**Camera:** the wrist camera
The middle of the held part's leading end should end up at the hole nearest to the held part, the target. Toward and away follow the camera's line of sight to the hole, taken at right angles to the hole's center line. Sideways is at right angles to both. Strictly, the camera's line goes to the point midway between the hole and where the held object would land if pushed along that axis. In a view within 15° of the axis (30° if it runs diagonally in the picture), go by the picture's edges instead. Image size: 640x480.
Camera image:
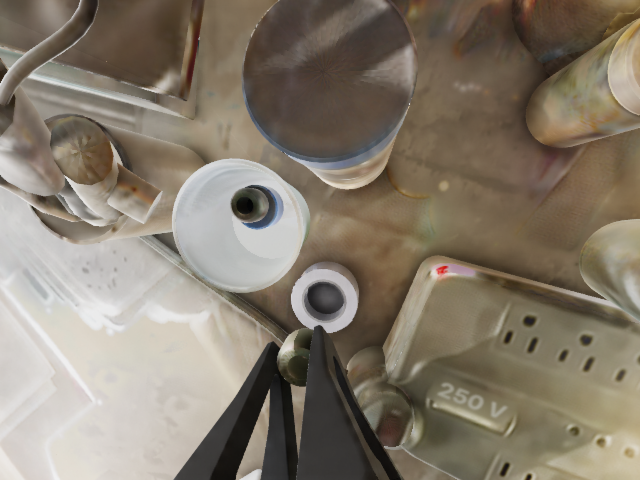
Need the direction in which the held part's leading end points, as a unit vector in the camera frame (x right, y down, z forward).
[0.14, -0.15, 0.98]

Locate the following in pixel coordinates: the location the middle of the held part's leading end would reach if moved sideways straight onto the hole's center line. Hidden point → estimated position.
(315, 321)

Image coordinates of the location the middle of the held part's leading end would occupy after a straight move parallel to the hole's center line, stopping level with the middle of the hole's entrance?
(316, 323)

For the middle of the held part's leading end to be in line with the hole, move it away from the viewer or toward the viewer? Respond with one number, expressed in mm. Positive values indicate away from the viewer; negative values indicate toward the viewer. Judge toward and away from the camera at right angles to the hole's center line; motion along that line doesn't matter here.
-15.7

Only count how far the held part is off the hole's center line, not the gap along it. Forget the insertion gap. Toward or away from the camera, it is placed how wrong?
Too far away from the camera

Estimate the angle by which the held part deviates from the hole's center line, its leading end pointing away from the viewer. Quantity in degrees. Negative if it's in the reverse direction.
0

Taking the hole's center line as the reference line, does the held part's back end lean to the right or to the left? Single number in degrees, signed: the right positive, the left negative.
+1

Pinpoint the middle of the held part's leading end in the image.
(307, 348)

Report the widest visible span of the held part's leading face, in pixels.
44

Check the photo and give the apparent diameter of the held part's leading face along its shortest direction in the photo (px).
40
